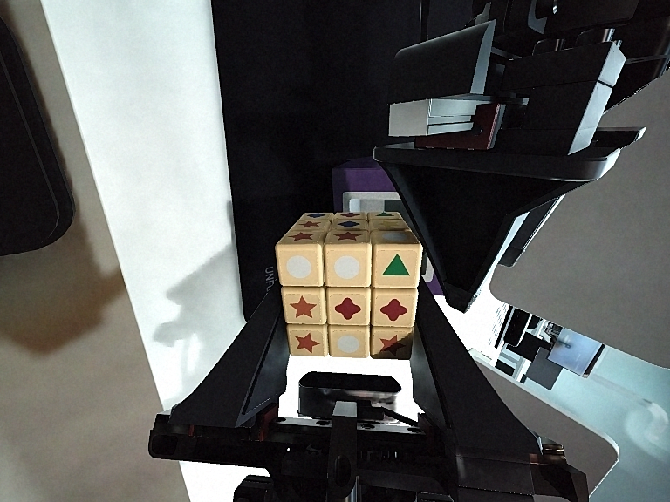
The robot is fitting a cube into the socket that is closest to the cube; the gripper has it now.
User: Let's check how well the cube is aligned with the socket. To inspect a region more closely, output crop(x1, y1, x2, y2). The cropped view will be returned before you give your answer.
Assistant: crop(270, 140, 490, 360)
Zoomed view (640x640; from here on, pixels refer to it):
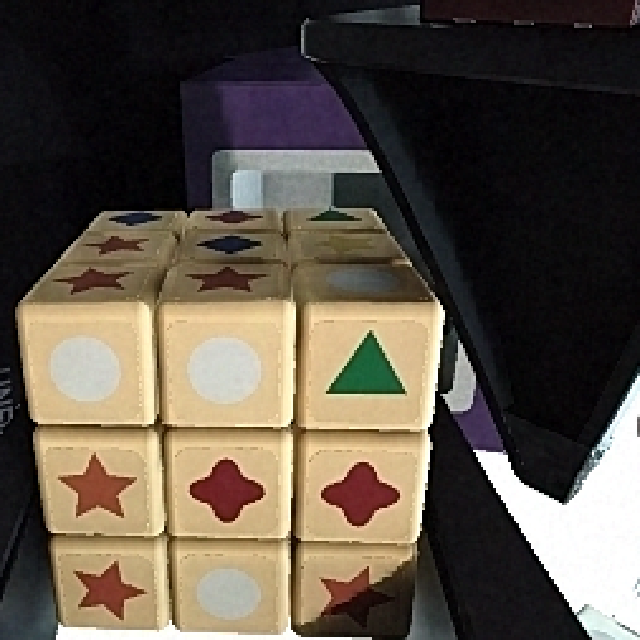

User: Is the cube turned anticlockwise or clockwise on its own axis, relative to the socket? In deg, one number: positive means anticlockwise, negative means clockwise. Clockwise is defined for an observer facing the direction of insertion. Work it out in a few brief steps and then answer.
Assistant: Across its leading end, its midline runs from (110, 334) to (365, 335)
Matched to the socket, that would run from (110, 335) to (366, 334)
So it's rolled about 1° clockwise
So: -1

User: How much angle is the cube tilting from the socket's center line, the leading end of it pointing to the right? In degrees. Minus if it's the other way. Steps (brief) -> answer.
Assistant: Leading end at (235, 335)
50 mm back along its center line: (227, 461)
If it were straight, that would be at (157, 473)
The difference has a component of 60.0 px to the right
At about 6.32 px/mm, that's 60.0 / 6.32 = 9.5 mm
Its back end leans asin(9.5 / 50) = 11° that way, so its leading end points to the left
So: -11

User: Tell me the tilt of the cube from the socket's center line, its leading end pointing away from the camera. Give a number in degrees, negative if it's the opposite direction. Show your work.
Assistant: Leading end at (235, 335)
50 mm back along its center line: (227, 461)
If it were straight, that would be at (157, 473)
The difference has a component of 34.5 px nearer to the camera
At about 4.79 px/mm, that's 34.5 / 4.79 = 7.2 mm
Its back end leans asin(7.2 / 50) = 8° that way, so its leading end points further from the camera
So: 8
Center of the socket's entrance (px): (344, 285)
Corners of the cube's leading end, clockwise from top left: (100, 209), (375, 206), (357, 448), (118, 443)
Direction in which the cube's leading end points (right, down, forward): [0.09, -0.38, 0.92]
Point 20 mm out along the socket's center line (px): (333, 317)
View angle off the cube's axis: 23°
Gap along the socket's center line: 37.8 mm
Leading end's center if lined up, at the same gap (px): (322, 353)
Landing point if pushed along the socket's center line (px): (271, 272)
